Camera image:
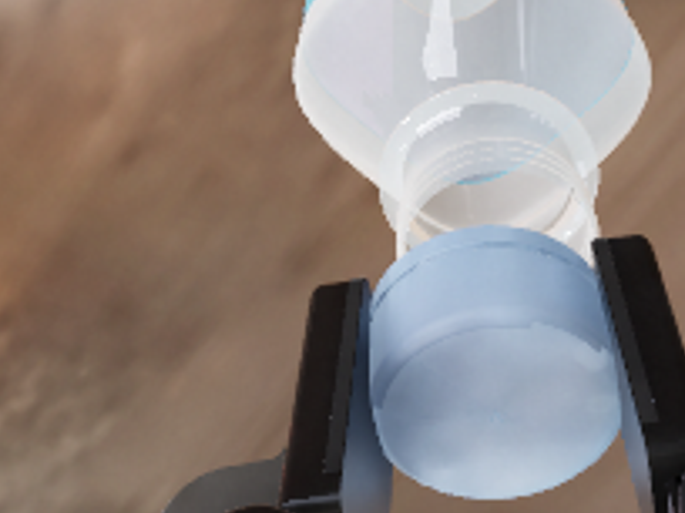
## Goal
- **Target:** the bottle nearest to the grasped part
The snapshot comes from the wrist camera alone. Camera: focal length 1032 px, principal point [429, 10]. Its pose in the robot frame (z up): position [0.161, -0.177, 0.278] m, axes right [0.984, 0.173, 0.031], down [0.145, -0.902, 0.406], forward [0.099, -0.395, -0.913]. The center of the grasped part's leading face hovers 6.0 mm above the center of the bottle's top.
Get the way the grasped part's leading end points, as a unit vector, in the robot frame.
[0.00, 0.04, -1.00]
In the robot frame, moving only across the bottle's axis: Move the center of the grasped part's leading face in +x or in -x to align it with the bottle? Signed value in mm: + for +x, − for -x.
0.7
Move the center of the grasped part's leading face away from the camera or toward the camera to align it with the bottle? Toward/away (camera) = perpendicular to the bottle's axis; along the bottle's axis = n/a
Toward
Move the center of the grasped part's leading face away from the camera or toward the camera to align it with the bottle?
Toward
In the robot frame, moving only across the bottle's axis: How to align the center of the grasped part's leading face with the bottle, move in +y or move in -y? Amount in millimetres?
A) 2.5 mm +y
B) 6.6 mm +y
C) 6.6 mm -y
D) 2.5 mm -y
B
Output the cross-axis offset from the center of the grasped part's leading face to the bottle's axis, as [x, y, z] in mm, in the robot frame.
[0.7, 6.6, 0.0]
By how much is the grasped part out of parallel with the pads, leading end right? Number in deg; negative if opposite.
-1
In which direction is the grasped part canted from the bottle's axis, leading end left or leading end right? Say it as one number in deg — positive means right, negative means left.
1
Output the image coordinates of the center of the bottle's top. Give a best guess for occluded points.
[498, 249]
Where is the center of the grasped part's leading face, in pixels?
[487, 318]
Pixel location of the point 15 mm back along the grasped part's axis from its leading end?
[497, 410]
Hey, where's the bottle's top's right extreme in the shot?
[600, 236]
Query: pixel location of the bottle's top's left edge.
[398, 262]
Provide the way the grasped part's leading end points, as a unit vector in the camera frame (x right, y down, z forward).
[-0.03, -0.44, 0.90]
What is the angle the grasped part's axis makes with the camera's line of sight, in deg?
43 degrees
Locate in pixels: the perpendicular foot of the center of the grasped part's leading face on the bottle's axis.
[503, 279]
